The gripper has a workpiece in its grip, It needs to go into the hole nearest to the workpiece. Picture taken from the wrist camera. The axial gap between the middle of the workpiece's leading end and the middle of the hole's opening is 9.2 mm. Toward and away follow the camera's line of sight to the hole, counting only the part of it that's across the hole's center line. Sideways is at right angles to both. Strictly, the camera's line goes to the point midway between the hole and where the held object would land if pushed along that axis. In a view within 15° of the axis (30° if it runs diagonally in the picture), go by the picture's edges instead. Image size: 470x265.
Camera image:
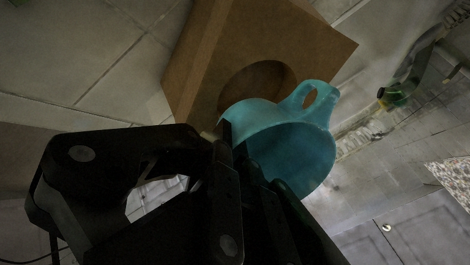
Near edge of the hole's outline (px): (241, 69)
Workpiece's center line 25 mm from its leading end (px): (257, 144)
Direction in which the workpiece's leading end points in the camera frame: [-0.25, -0.59, 0.77]
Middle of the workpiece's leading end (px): (248, 128)
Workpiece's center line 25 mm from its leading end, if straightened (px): (259, 146)
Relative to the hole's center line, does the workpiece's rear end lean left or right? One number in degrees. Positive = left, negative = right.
0
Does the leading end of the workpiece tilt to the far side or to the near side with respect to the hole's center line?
Far side
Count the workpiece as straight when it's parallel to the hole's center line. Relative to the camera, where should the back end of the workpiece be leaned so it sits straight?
Away from the camera
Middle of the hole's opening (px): (258, 101)
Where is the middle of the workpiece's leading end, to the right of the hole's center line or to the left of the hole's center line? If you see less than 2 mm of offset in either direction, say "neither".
Left
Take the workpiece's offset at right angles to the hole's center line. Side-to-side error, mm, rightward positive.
-20.8 mm
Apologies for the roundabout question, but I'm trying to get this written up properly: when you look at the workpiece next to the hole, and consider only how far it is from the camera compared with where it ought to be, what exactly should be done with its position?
Move it closer to the camera
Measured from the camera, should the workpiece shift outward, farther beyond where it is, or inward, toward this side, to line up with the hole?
Inward
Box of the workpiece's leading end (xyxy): [215, 97, 280, 153]
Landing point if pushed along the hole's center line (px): (245, 122)
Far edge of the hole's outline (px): (270, 124)
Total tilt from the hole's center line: 9°
